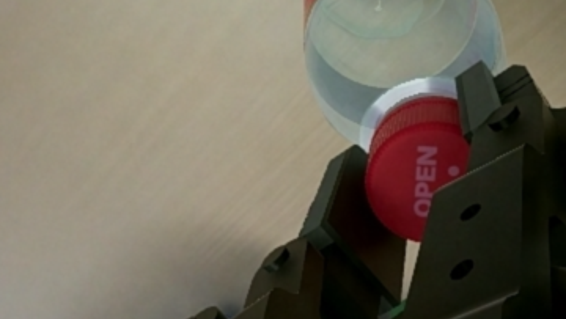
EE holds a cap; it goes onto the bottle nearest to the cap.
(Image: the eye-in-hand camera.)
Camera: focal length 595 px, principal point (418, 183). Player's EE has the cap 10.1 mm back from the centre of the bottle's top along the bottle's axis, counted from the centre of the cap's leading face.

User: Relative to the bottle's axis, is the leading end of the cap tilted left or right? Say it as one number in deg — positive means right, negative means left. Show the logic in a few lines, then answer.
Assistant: Leading end at (434, 157)
10 mm back along its center line: (434, 177)
If it were straight, that would be at (441, 185)
The difference has a component of 5.3 px left
At about 4.78 px/mm, that's 5.3 / 4.78 = 1.1 mm
Its rear end leans asin(1.1 / 10) = 6° that way, so its leading end points right
=> 6
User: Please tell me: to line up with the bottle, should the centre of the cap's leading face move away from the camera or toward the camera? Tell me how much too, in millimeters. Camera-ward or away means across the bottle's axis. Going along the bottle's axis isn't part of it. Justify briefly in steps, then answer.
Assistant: Leading end at (434, 157), bottle at (426, 137)
Gap along the axis ≈ 10.1 mm
Pushed straight on, it lands at (427, 131)
Its miss has a component of 5.4 px toward the camera
Scale that way ≈ 3.42 px/mm
Offset = 5.4 / 3.42 = 1.6 mm
=> 1.6 mm away
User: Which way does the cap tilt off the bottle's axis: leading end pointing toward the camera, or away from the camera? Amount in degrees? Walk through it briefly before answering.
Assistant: If it were straight, the cap would be seen about 38° from end-on
It's seen about 25° from end-on
Its rear end leans 38 - 25 = 13° toward the camera, so its leading end points away from the camera
=> 13° away
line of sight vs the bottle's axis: 36°
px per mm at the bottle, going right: 4.2
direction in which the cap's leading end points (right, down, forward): [0.02, -0.46, 0.89]
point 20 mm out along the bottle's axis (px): (441, 191)
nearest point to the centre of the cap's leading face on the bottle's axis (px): (433, 163)
